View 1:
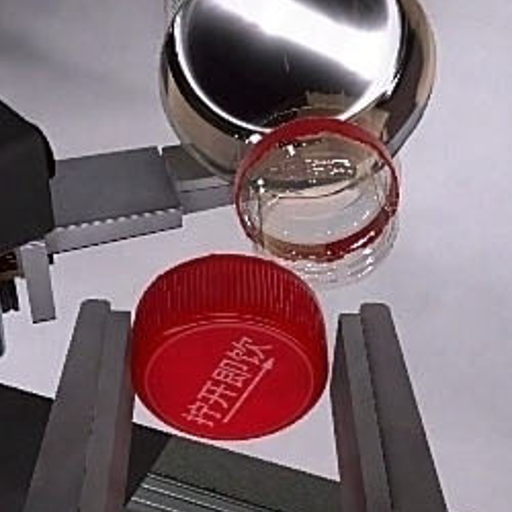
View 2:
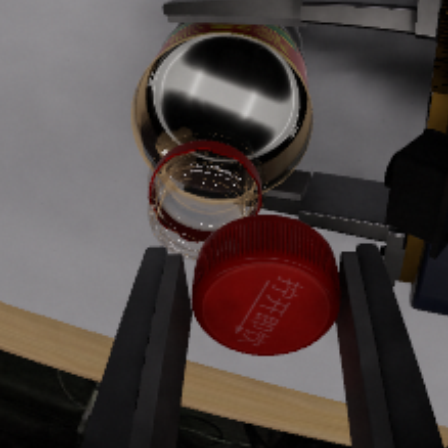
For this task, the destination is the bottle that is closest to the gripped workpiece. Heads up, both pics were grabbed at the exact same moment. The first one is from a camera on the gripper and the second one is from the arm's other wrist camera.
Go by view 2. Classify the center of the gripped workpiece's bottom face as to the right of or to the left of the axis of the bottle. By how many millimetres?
Right, 16.3 mm

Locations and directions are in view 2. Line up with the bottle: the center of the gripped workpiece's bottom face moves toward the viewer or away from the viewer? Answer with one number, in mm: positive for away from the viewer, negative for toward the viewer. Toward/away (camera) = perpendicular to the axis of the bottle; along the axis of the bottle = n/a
4.4

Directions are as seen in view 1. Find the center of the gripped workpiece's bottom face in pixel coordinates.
(228, 323)

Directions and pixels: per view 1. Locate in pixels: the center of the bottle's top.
(323, 238)

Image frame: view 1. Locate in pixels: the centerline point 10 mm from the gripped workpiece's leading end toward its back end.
(229, 371)

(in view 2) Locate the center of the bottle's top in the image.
(199, 224)

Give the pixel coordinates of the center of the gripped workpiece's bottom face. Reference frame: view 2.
(266, 270)

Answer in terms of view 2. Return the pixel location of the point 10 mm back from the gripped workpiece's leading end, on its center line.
(266, 303)

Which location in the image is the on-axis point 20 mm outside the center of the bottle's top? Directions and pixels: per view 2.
(188, 279)

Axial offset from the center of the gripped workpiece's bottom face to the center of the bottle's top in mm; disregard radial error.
19.2 mm

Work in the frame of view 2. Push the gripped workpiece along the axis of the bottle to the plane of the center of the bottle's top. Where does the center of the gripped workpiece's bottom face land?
(267, 217)

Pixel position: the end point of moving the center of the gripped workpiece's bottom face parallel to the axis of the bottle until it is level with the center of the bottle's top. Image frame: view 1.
(226, 247)
